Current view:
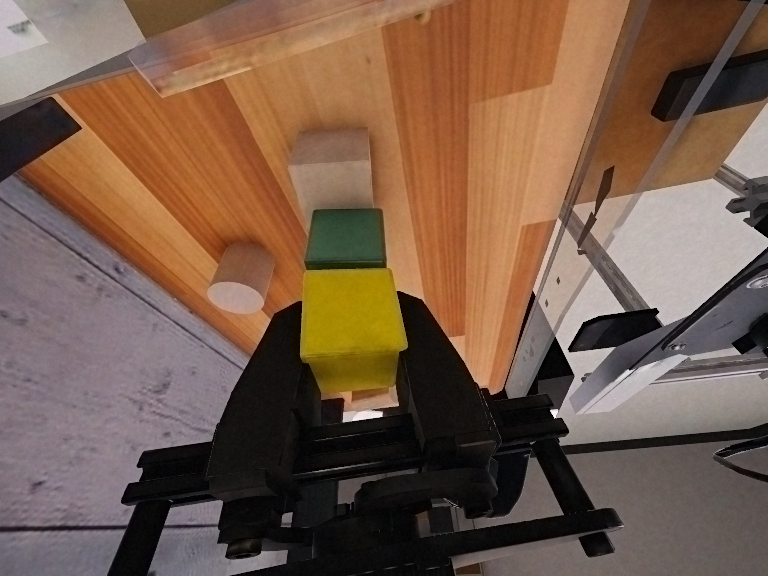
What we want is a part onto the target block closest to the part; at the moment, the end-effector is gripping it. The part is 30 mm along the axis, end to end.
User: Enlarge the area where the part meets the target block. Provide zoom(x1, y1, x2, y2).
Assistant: zoom(250, 220, 430, 400)
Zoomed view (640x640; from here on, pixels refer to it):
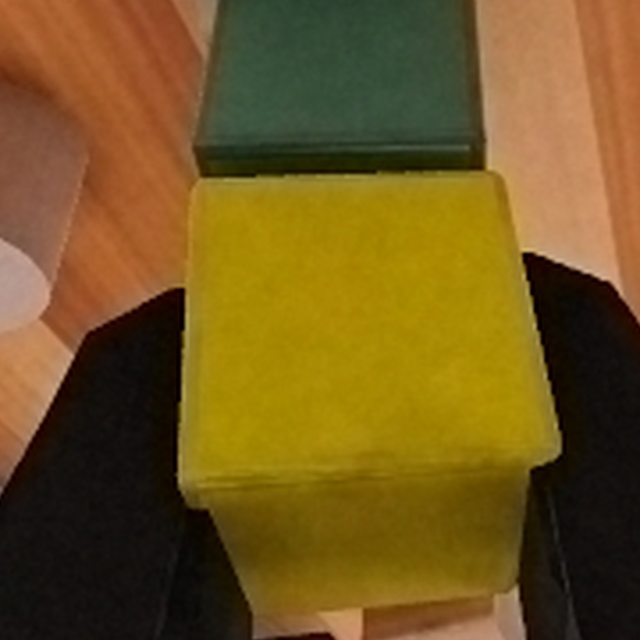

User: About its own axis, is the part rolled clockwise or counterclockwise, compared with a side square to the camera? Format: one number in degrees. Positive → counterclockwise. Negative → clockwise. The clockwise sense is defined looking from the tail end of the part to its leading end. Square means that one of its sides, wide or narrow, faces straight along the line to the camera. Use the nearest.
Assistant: -3

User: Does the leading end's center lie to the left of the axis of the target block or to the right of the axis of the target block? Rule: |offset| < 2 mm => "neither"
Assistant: neither

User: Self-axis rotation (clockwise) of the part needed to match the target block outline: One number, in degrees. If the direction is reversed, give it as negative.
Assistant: -5

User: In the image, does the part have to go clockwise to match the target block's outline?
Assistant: No.

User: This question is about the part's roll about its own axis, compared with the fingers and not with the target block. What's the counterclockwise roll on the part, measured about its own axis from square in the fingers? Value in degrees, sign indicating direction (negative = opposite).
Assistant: -5

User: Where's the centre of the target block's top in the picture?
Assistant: (350, 241)

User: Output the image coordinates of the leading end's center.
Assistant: (350, 263)

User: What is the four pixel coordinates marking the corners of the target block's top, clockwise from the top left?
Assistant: (185, 147), (487, 139), (483, 316), (237, 324)

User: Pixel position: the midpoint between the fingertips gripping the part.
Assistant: (360, 350)

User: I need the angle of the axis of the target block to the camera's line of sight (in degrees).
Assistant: 50

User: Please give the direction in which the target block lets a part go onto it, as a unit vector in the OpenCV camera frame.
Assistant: [-0.05, -0.77, 0.64]

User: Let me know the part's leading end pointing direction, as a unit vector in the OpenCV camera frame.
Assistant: [-0.14, -0.76, 0.63]

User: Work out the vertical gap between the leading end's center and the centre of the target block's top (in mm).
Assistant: 3.2

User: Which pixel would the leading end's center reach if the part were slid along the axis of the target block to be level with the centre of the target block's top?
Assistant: (351, 239)

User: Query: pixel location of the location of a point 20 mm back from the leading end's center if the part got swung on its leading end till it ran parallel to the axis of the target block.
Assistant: (343, 438)

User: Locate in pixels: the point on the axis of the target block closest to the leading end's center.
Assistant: (349, 265)

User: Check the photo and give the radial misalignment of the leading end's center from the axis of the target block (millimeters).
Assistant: 0.3
